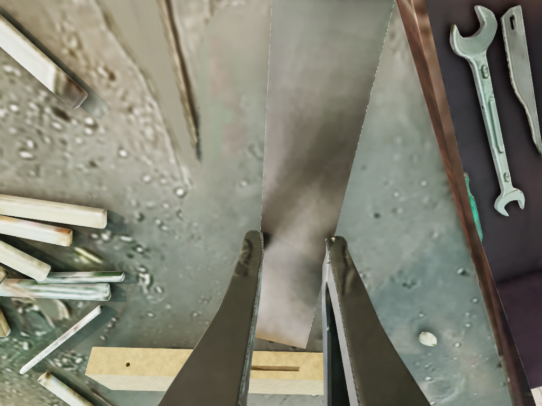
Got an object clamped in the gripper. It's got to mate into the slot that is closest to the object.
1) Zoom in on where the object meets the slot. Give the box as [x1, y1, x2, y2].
[180, 220, 350, 390]
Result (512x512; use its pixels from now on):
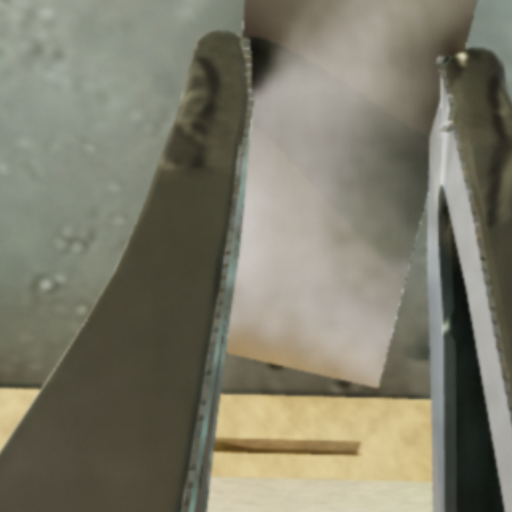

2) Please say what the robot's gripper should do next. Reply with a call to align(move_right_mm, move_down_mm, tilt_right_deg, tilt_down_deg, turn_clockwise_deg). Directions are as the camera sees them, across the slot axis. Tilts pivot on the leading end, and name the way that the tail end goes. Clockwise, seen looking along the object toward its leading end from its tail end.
align(-2.6, 9.2, -1, 10, -12)

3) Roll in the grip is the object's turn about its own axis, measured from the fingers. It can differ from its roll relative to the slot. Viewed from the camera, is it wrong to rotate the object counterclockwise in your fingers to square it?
No

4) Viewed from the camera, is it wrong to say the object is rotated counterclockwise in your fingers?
Yes
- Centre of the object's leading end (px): (302, 367)
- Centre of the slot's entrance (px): (283, 446)
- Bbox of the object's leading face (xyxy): [226, 346, 379, 388]
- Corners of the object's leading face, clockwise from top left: (228, 346), (379, 381), (378, 388), (226, 353)
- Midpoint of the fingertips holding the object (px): (346, 64)
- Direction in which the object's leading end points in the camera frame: [-0.05, 0.71, 0.70]
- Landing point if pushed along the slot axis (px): (299, 383)
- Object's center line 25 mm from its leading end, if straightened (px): (311, 314)
